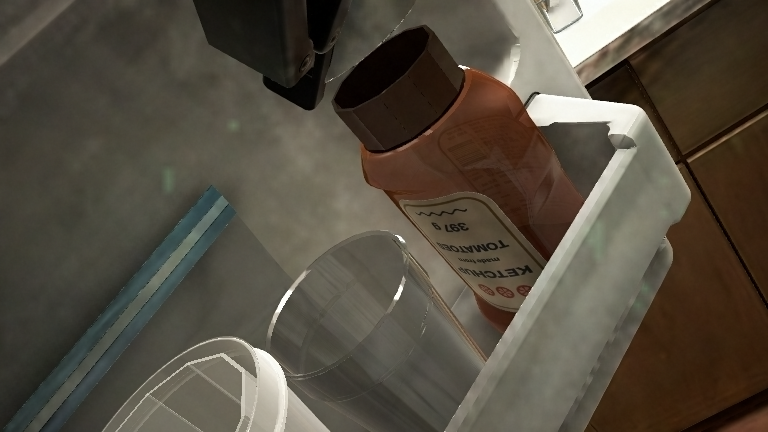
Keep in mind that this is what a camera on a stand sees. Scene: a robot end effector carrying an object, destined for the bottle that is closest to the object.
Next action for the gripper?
Shift the object 3.2 mm away from the viewer. Then push it straight on.
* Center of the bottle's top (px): [380, 67]
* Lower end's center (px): [358, 36]
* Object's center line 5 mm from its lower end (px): [349, 25]
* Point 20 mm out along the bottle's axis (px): [347, 25]
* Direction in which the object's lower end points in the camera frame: [0.60, 0.66, 0.45]
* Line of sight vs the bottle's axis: 72°
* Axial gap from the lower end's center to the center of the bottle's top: 15.1 mm
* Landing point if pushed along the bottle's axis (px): [383, 68]
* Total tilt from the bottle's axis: 1°
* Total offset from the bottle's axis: 3.3 mm
